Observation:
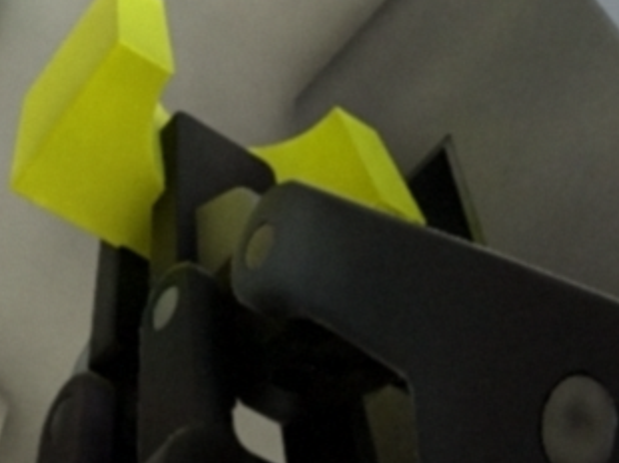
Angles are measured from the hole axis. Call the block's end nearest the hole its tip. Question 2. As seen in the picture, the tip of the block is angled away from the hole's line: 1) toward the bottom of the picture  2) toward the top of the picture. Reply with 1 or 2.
2

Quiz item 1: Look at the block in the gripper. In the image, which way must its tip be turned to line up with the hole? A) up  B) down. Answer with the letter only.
B

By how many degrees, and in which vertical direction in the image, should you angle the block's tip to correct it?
4° down

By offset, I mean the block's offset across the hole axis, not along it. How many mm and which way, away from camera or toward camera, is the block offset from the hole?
8.0 mm away from the camera.

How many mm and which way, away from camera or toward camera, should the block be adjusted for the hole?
8.0 mm toward the camera.

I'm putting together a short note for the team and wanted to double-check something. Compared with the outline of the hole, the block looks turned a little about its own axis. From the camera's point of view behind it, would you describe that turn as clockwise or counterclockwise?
Counterclockwise

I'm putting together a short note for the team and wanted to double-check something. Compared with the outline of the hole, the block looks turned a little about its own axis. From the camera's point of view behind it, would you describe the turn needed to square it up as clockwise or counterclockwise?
Clockwise

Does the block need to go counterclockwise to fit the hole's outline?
No

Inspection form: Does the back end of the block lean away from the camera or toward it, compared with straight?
The back end leans 5° toward the camera.

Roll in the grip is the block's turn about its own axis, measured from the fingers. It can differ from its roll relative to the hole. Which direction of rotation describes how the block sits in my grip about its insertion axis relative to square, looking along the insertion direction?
Counterclockwise

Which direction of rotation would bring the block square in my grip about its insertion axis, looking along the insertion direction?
Clockwise

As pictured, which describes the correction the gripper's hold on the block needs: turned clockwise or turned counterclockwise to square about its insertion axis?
It needs to be turned clockwise.
